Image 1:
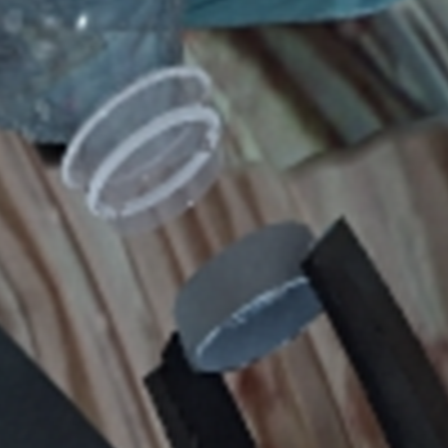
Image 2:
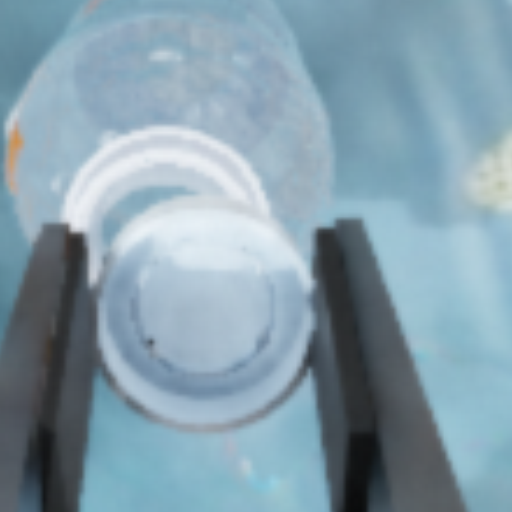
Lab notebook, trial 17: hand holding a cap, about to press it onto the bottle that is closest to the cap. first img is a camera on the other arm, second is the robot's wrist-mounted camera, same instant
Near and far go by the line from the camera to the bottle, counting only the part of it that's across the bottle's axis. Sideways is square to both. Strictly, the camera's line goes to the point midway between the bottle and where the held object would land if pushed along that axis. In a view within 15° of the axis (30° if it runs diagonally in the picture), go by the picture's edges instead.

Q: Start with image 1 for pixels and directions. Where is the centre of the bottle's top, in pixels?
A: (169, 192)
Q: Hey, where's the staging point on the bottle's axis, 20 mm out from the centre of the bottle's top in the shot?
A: (210, 278)
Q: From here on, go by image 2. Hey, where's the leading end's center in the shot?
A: (204, 300)
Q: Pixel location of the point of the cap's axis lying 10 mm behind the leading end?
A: (204, 319)
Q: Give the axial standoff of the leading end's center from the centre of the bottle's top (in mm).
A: 23 mm
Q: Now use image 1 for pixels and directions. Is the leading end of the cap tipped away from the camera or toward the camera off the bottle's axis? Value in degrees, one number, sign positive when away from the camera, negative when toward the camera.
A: 4.9
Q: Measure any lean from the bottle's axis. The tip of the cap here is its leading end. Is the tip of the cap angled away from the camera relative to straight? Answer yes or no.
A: yes
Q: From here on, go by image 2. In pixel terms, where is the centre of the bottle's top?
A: (164, 254)
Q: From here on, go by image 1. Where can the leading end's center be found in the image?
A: (242, 272)
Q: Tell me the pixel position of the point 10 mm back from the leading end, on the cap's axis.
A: (260, 318)
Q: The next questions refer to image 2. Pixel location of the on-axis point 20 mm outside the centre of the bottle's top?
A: (160, 294)
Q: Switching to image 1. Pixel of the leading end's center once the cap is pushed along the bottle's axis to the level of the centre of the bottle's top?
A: (192, 170)
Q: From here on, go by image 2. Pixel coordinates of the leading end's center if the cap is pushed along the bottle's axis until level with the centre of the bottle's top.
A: (203, 252)
